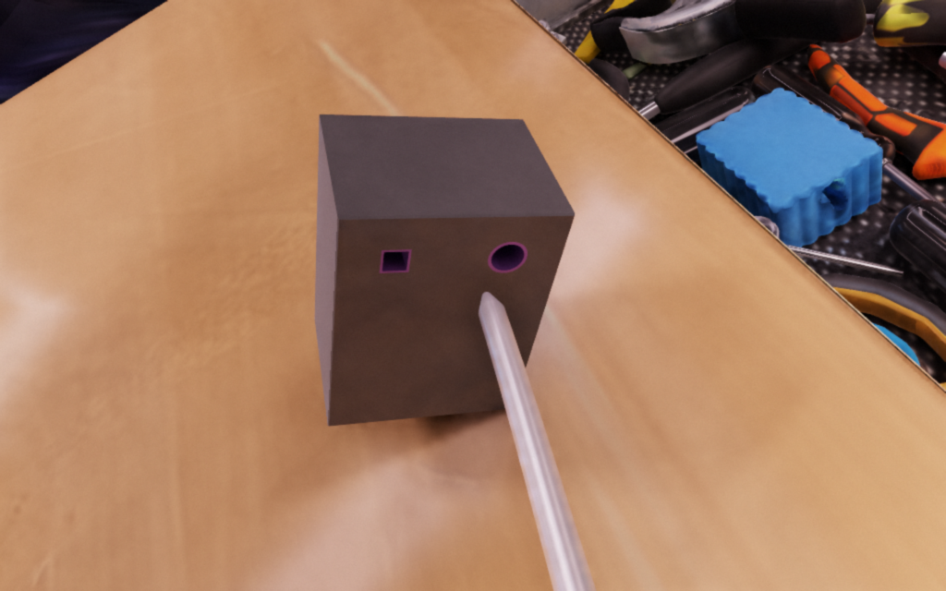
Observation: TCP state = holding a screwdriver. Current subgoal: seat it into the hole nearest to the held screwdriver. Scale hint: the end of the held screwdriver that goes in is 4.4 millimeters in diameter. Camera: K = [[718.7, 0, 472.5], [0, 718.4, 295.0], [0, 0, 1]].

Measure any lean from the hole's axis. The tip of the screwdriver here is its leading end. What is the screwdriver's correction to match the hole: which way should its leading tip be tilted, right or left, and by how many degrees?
Left, 2 degrees
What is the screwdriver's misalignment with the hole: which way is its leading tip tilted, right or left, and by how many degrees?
Right, 2 degrees
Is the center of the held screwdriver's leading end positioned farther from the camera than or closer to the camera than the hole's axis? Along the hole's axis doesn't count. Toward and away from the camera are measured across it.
Closer
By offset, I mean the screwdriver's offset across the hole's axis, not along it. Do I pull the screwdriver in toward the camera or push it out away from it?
Push it out away from the camera, 4.2 mm.
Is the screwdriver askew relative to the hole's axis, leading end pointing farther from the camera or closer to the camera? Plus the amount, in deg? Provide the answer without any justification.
Farther, 8 deg
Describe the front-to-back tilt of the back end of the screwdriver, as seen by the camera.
Leaning toward the camera
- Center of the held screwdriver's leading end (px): (486, 295)
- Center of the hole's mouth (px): (507, 257)
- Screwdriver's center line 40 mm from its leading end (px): (546, 488)
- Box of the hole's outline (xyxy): [491, 244, 524, 270]
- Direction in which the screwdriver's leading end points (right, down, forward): [-0.17, -0.60, 0.78]
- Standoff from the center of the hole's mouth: 10.7 mm
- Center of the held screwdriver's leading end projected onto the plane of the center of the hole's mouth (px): (471, 254)
